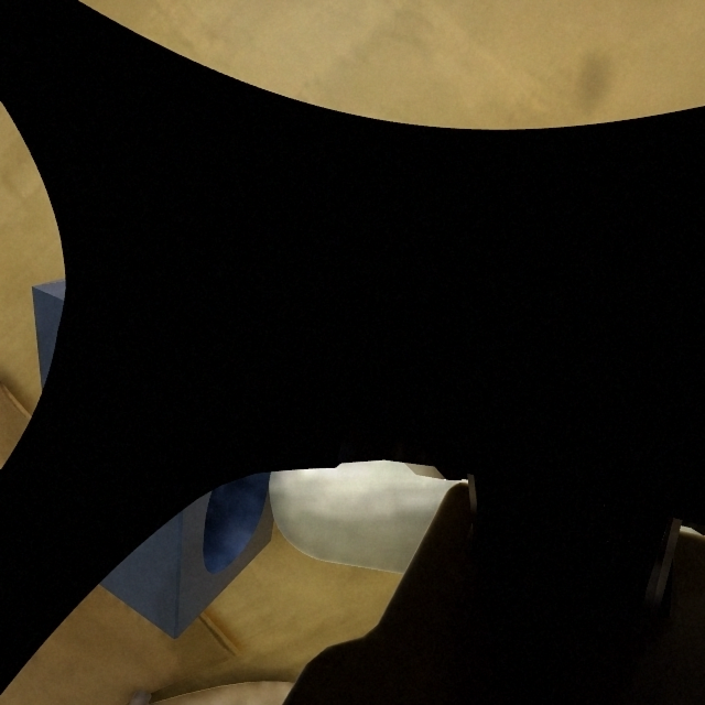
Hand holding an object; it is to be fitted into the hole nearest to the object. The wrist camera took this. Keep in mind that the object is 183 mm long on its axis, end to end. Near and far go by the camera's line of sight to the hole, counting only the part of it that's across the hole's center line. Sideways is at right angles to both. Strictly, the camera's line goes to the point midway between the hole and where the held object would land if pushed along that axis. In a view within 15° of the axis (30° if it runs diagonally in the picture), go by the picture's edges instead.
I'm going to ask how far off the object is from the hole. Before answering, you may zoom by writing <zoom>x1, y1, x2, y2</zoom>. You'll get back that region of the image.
<zoom>150, 320, 460, 630</zoom>
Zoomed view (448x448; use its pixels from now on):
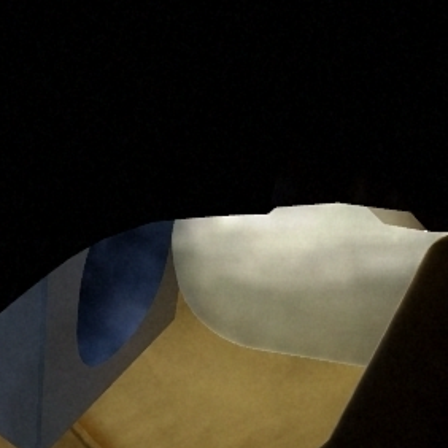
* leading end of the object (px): (177, 244)
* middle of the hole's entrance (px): (129, 267)
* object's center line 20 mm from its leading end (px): (301, 259)
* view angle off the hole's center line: 65°
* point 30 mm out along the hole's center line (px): (301, 363)
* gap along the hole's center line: 4.6 mm
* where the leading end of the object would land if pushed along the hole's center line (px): (154, 232)
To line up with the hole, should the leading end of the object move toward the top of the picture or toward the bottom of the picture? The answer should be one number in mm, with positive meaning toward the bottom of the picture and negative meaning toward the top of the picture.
+6.2
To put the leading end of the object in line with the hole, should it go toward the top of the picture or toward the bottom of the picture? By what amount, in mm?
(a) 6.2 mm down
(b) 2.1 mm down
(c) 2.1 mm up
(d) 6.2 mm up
a
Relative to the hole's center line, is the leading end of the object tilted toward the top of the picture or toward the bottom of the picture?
down
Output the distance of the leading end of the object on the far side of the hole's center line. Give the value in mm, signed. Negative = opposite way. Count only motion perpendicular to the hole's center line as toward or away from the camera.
+1.8
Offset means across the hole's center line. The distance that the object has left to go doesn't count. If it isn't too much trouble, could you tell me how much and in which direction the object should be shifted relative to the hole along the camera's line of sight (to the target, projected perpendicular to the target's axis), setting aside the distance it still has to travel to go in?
1.8 mm toward the camera
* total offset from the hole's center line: 6.5 mm
